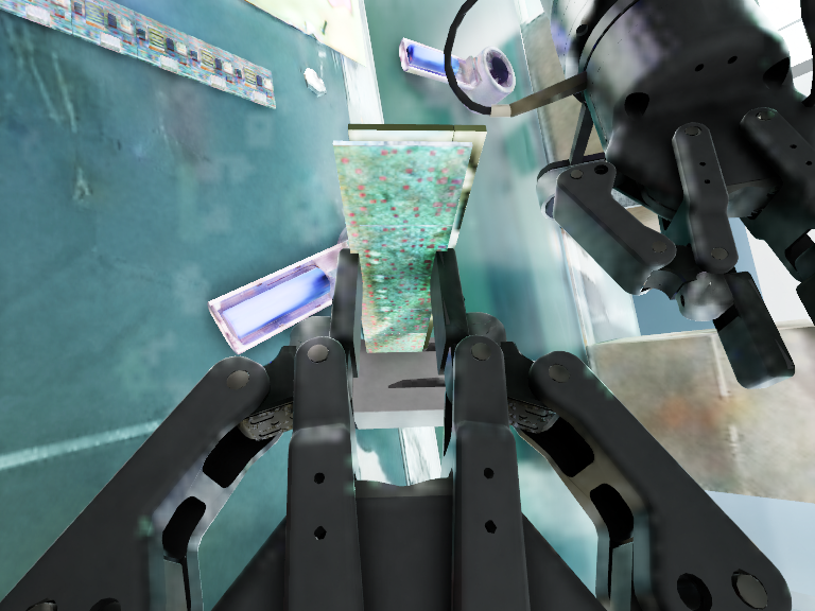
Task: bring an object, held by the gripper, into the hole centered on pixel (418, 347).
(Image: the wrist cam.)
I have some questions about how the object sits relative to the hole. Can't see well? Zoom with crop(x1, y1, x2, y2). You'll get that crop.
crop(290, 200, 490, 400)
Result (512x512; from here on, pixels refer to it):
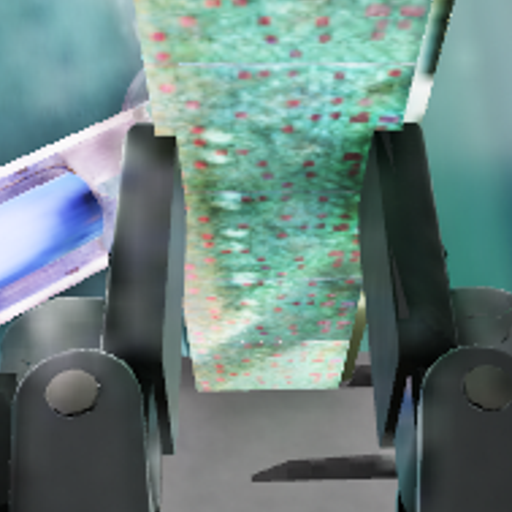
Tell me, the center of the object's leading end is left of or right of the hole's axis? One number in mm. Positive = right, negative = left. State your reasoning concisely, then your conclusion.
Leading end at (274, 380), hole at (328, 376)
Gap along the axis ≈ 0.5 mm
Pushed straight in, it lands at (274, 381)
Its miss has a component of 52.8 px left
Scale that way ≈ 4.55 px/mm
Offset = 52.8 / 4.55 = 11.6 mm
=> -11.6
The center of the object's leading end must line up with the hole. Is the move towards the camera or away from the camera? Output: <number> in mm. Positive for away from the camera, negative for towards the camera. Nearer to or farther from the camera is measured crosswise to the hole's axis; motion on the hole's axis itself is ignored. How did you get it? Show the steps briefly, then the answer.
Leading end at (274, 380), hole at (328, 376)
Gap along the axis ≈ 0.5 mm
Pushed straight in, it lands at (274, 381)
Its miss has a component of 11.7 px towards the camera
Scale that way ≈ 4.32 px/mm
Offset = 11.7 / 4.32 = 2.7 mm
=> 2.7
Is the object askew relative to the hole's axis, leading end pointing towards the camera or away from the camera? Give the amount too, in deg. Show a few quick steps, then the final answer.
Leading end at (274, 380)
50 mm back along its center line: (280, 285)
If it were straight, that would be at (280, 280)
The difference has a component of 4.9 px towards the camera
At about 5.25 px/mm, that's 4.9 / 5.25 = 0.9 mm
Its rear end leans asin(0.9 / 50) = 1° that way, so its leading end points away from the camera
=> 1° away
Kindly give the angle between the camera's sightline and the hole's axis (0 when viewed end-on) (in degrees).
21
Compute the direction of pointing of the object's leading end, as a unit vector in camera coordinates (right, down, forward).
[-0.04, 0.43, 0.90]
